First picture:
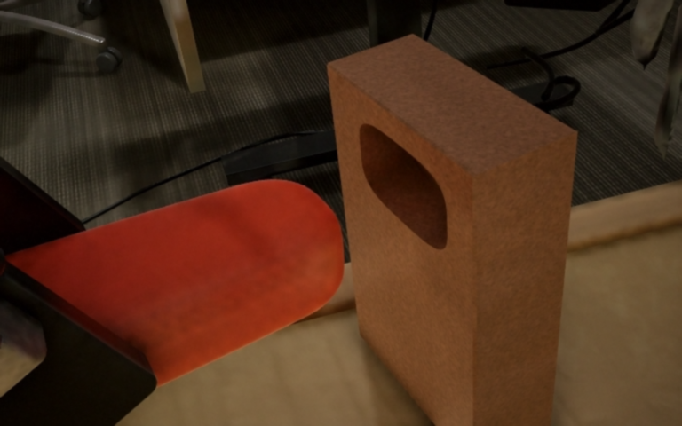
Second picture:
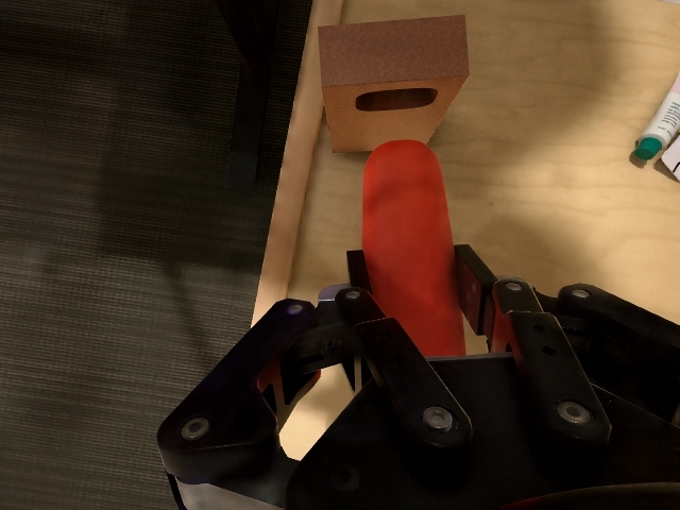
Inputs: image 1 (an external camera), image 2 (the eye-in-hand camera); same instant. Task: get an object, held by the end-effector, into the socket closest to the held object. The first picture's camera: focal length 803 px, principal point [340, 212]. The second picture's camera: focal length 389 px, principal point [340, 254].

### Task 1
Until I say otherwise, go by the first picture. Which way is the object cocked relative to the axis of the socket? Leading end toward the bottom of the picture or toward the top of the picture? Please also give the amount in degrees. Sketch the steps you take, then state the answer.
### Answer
Leading end at [330, 226]
30 mm back along its center line: [200, 274]
If it were straight, that would be at [201, 280]
The difference has a component of 6.1 px toward the top of the picture
At about 4.93 px/mm, that's 6.1 / 4.93 = 1.2 mm
Its back end leans asin(1.2 / 30) = 2° that way, so its leading end points toward the bottom of the picture
=> 2 degrees down
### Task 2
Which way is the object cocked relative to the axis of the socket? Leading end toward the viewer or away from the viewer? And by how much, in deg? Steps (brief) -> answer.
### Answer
Leading end at [330, 226]
30 mm back along its center line: [200, 274]
If it were straight, that would be at [201, 280]
The difference has a component of 0.7 px toward the viewer
At about 0.76 px/mm, that's 0.7 / 0.76 = 0.9 mm
Its back end leans asin(0.9 / 30) = 2° that way, so its leading end points away from the viewer
=> 2 degrees away
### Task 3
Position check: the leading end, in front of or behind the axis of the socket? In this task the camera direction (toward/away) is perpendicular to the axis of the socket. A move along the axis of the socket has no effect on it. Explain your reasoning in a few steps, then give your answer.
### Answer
The first picture: leading end at [330, 226], socket at [400, 184]
The second picture: leading end at [398, 143], socket at [395, 100]
Let g be the gap along the axis, d the offset away from the first picture's camera, and s the offset downward in the first picture
s ≈ 2.4 mm
In the first picture it looks 17.3 mm out along the axis: 0.91 g + 0.41 d = 17.3
In the second picture it looks 0.1 mm across the axis (right is positive): -0.85 d + 0.53 s = 0.1
Solving: g = 18.4 mm, d = 1.4 mm
=> behind
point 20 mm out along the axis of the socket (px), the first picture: [321, 217]
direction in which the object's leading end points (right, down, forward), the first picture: [0.88, -0.32, 0.36]
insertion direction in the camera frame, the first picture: [0.87, -0.36, 0.34]
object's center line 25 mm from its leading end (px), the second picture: [402, 198]
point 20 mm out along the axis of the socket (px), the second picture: [398, 145]
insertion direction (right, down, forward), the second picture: [-0.06, -1.00, 0.03]
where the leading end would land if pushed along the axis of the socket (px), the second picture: [396, 102]
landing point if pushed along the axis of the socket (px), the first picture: [402, 195]
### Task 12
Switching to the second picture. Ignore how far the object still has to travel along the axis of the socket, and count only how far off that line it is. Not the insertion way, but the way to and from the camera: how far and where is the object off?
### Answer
2.7 mm too far from the camera
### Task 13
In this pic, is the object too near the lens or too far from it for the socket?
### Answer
Too far
